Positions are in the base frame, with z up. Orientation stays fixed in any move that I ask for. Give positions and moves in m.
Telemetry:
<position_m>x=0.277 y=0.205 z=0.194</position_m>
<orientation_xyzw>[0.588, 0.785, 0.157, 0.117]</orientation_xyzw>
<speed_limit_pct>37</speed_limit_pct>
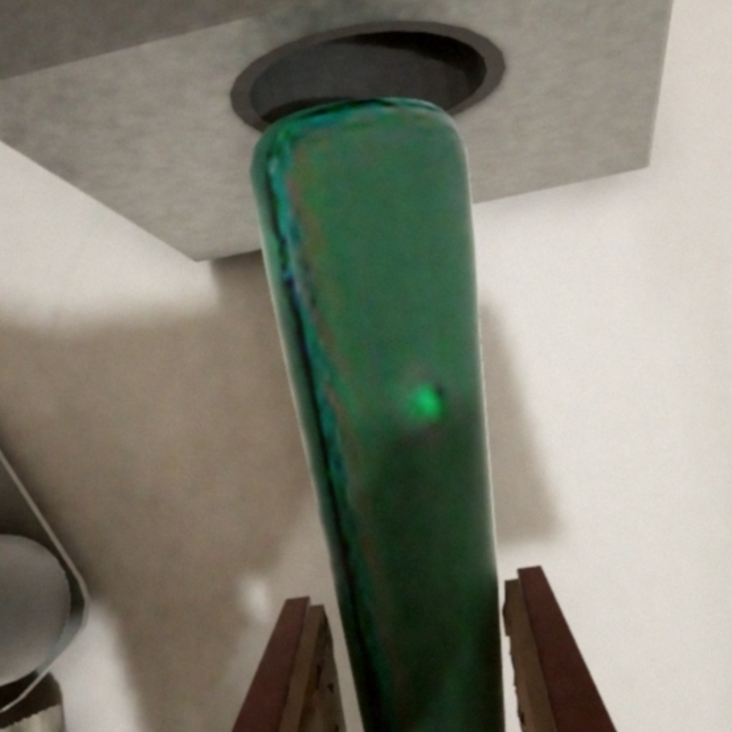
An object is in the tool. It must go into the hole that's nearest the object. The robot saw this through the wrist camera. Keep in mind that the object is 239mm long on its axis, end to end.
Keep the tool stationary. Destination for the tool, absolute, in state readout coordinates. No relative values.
x=0.277 y=0.205 z=0.194
